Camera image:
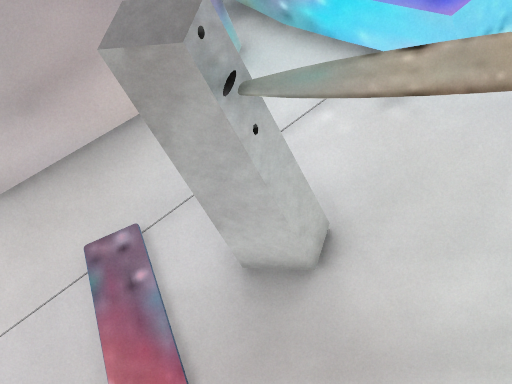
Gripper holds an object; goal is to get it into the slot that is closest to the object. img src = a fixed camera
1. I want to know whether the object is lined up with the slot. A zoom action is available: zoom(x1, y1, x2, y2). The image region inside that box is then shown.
zoom(160, 0, 350, 190)
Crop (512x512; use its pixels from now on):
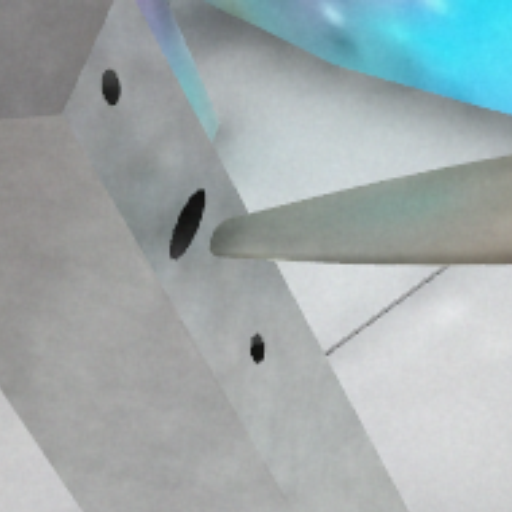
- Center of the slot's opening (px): [187, 224]
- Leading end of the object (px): [213, 238]
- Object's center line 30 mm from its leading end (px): [434, 216]
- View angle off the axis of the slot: 60.9°
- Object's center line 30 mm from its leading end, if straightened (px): [426, 226]
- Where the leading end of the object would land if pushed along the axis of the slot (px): [193, 240]
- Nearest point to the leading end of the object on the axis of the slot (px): [208, 223]

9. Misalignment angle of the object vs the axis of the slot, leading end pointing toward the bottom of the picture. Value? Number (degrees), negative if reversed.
2.1

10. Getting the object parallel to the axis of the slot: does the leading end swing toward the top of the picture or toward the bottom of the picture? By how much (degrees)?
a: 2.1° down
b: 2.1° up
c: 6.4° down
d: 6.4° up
b
